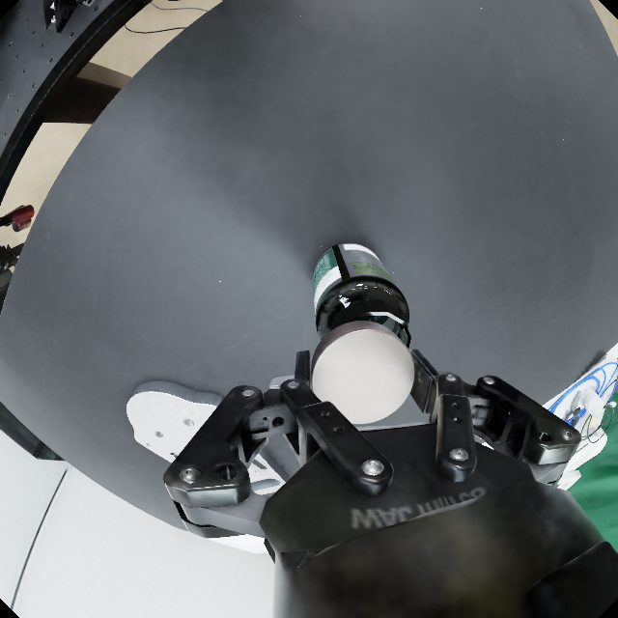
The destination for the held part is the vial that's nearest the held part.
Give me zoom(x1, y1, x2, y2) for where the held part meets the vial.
zoom(240, 270, 410, 440)
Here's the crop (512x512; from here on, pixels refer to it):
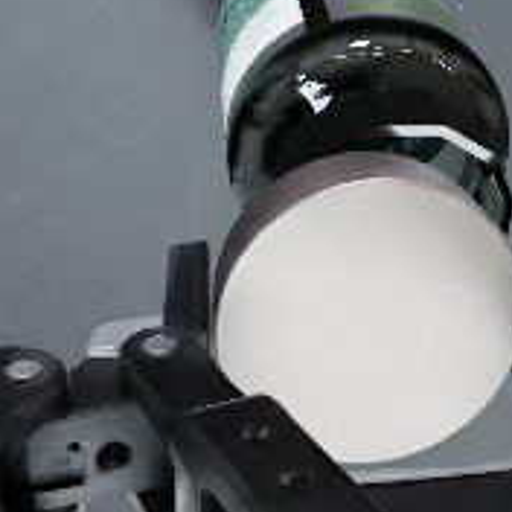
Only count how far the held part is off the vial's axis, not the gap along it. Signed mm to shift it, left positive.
-10.2 mm
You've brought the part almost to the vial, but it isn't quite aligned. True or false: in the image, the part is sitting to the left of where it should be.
True
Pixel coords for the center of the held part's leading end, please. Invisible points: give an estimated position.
(358, 290)
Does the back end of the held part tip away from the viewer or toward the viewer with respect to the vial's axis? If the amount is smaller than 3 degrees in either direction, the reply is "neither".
toward
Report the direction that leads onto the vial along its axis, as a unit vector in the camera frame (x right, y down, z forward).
[-0.02, -0.48, 0.88]
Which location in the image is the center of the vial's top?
(396, 231)
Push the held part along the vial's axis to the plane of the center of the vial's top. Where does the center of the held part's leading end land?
(350, 258)
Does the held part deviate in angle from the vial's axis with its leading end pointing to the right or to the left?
left
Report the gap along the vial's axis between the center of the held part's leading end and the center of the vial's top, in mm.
9.9 mm
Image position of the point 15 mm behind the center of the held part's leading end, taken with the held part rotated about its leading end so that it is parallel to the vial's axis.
(371, 345)
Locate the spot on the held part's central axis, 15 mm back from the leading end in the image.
(372, 325)
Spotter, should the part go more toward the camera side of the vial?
Yes
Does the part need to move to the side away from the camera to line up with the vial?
No
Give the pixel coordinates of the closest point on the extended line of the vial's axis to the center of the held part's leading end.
(406, 263)
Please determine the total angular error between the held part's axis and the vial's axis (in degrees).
16 degrees
